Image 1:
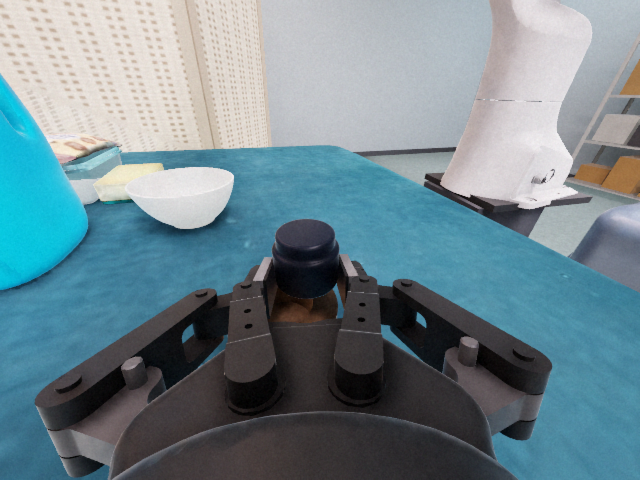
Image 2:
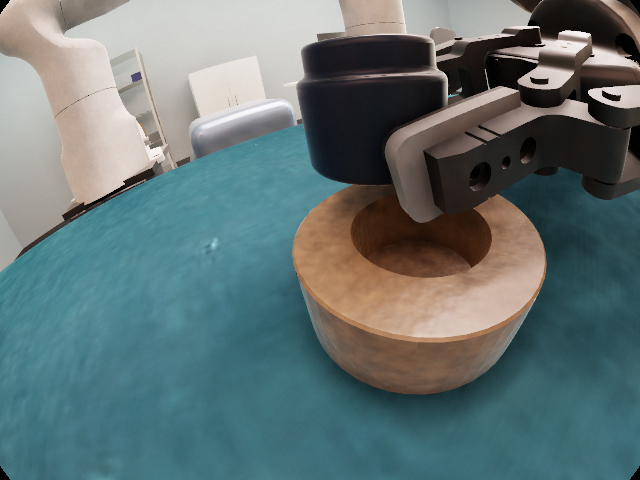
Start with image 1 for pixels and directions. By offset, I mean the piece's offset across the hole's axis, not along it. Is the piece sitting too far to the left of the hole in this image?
No
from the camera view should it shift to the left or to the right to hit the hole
to the left
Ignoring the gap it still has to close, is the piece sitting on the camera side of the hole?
No
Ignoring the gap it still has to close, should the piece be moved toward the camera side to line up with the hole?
Yes
